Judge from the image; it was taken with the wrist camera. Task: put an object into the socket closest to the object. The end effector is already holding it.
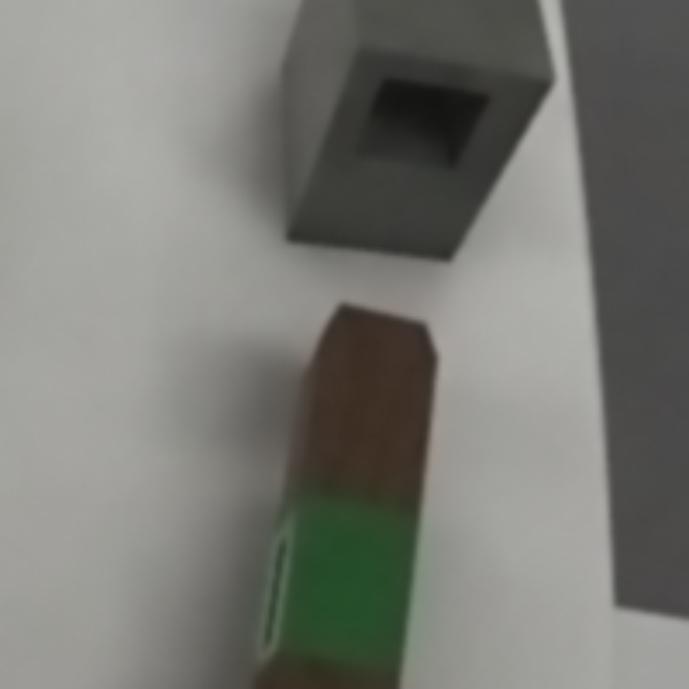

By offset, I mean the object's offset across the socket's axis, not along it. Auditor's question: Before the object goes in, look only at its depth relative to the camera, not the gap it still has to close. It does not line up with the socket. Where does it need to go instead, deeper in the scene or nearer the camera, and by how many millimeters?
Nearer the camera, 6 mm

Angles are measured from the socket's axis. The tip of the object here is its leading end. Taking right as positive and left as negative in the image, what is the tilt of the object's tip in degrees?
9°

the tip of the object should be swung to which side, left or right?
left

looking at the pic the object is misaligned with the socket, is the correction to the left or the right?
to the right
